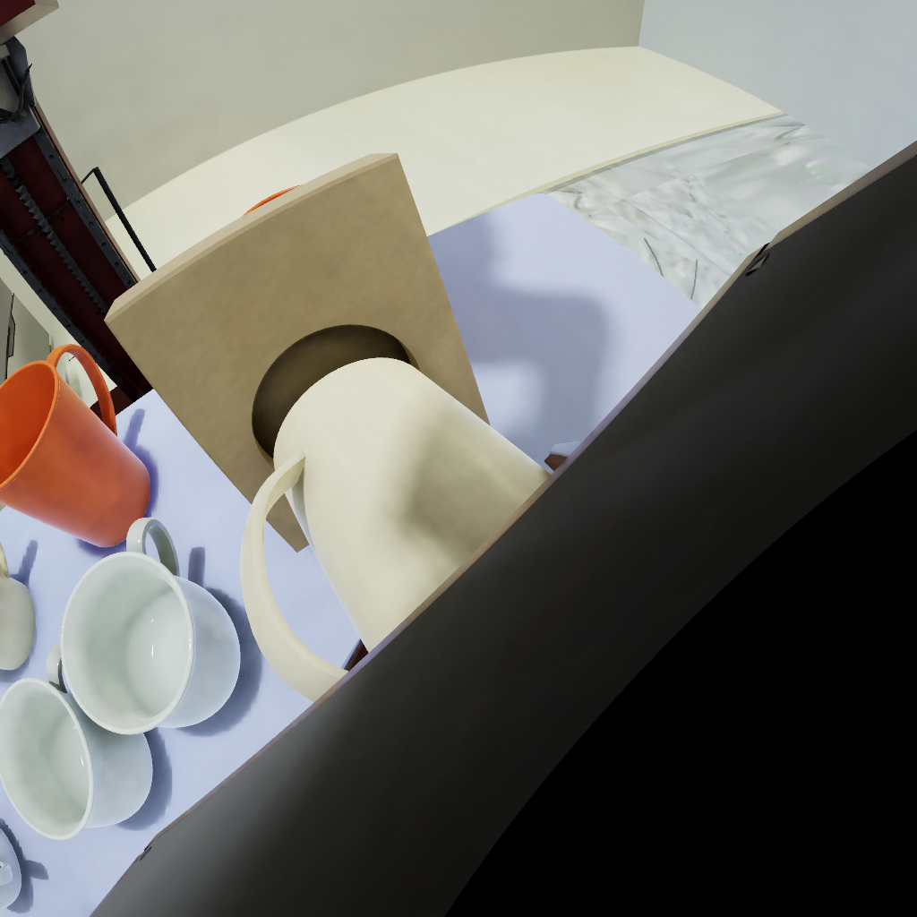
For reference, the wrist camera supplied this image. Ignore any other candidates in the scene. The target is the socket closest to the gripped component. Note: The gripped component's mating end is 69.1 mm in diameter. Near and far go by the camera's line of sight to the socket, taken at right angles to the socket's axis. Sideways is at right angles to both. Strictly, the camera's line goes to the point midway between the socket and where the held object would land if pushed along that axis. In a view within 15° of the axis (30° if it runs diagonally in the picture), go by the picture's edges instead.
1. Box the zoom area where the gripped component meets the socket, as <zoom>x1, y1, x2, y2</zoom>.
<zoom>140, 240, 500, 600</zoom>
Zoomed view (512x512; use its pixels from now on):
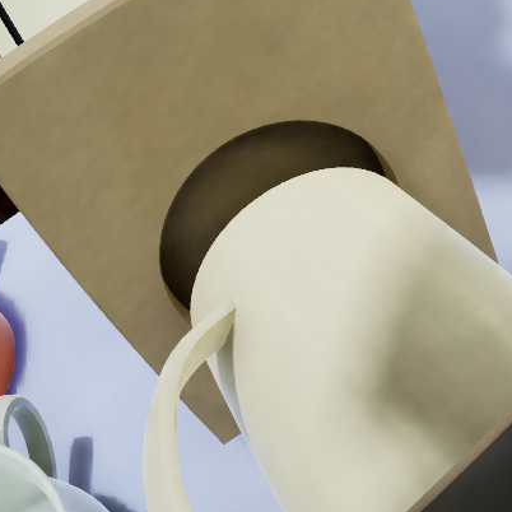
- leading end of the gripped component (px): [308, 279]
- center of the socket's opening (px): [287, 244]
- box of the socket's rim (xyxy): [160, 120, 403, 350]
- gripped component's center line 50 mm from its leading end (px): [414, 408]
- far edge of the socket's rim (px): [340, 325]
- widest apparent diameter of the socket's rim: 257 px
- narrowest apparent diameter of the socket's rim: 214 px
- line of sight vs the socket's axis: 33°
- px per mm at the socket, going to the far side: 3.0
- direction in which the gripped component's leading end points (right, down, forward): [-0.60, -0.61, 0.52]
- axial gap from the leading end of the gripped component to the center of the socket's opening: 10.0 mm
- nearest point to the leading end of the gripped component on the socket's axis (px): [298, 262]
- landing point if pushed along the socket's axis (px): [296, 261]

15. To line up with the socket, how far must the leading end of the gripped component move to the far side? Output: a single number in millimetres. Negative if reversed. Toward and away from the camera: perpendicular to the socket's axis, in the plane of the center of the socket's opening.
-6.4

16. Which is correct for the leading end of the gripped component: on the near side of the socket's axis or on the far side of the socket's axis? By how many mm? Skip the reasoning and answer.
far side, 6.4 mm

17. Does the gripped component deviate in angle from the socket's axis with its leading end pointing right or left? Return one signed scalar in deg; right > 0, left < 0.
-4

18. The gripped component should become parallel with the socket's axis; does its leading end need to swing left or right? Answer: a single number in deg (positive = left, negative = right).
-4

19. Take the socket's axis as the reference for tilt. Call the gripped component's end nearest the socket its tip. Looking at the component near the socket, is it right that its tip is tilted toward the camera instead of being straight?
Yes

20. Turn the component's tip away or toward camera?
away
